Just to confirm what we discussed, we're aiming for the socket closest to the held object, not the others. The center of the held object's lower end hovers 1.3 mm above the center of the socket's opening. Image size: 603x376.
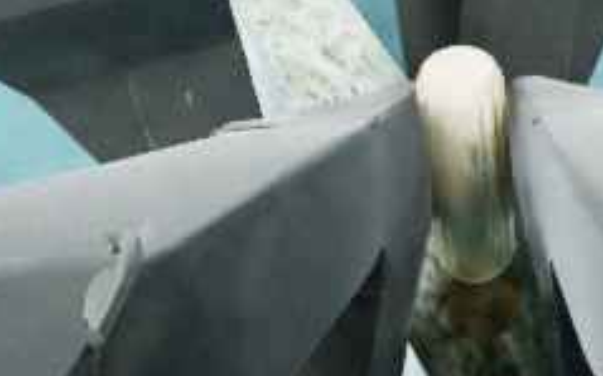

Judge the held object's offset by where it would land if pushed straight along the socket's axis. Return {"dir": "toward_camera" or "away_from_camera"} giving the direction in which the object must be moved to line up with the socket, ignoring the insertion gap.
{"dir": "toward_camera"}
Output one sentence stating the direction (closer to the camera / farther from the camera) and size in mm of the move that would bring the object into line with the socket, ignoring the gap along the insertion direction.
Move it 5.1 mm closer to the camera.
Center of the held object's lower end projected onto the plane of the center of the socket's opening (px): (477, 270)
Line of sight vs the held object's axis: 43°
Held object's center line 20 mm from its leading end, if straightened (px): (460, 90)
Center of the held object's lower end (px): (476, 260)
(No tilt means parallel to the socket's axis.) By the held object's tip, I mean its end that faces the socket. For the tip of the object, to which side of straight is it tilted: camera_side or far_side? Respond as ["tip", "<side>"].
["tip", "far_side"]
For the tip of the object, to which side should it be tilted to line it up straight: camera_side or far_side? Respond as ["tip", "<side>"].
["tip", "camera_side"]
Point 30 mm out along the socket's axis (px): (456, 37)
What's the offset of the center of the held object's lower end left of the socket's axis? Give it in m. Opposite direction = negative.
0.0001
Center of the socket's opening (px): (481, 306)
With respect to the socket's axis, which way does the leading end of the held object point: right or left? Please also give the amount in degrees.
0°
